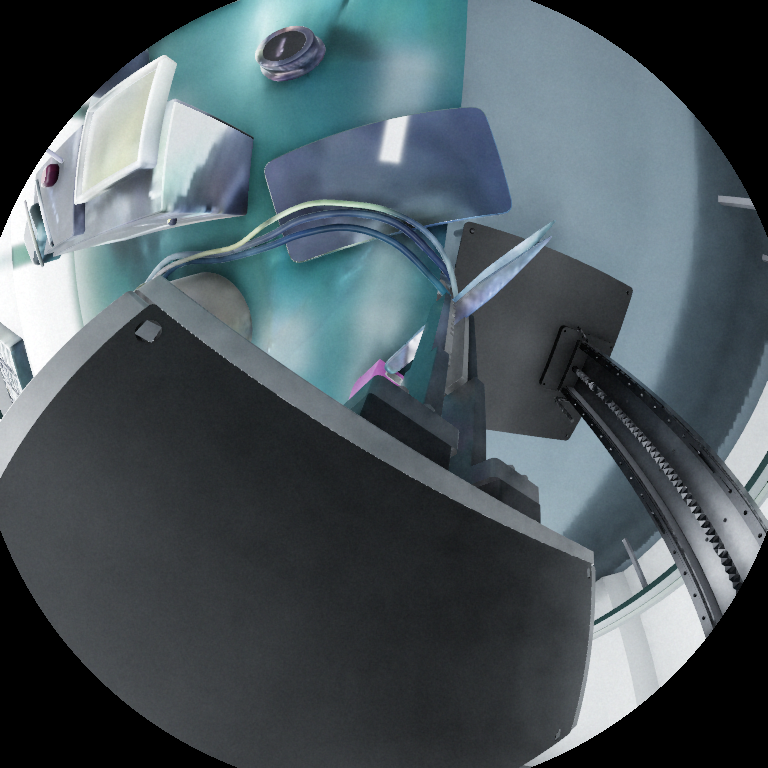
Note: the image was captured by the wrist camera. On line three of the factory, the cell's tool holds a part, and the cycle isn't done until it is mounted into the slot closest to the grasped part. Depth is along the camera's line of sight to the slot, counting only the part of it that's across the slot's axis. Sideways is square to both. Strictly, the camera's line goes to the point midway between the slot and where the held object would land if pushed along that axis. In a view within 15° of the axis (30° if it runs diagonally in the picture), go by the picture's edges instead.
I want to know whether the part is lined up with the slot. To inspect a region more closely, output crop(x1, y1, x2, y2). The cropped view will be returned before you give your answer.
crop(330, 330, 430, 430)
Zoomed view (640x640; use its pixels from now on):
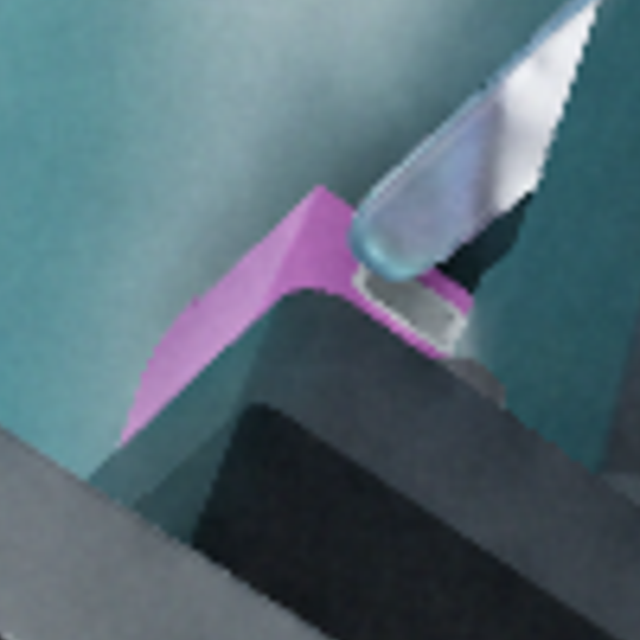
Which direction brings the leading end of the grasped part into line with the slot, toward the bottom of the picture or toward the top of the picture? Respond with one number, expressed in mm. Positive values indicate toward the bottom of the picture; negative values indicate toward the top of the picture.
6
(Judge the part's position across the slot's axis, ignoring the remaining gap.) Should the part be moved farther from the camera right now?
Yes
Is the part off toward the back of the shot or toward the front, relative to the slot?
Toward the front
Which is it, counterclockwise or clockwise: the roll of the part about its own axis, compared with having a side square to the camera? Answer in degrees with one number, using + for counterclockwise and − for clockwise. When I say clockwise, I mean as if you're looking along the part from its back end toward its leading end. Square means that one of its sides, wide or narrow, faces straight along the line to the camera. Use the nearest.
18
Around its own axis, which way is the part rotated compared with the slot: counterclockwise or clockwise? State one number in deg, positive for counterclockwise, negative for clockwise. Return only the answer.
0
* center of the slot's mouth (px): (410, 301)
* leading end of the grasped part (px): (370, 259)
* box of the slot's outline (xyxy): [359, 253, 458, 350]
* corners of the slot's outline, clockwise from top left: (375, 253), (458, 314), (445, 350), (359, 288)
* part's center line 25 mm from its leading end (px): (516, 131)
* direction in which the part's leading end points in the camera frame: [-0.54, 0.45, 0.71]
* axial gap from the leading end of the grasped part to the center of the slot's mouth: 2 mm
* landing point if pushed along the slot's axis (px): (361, 267)
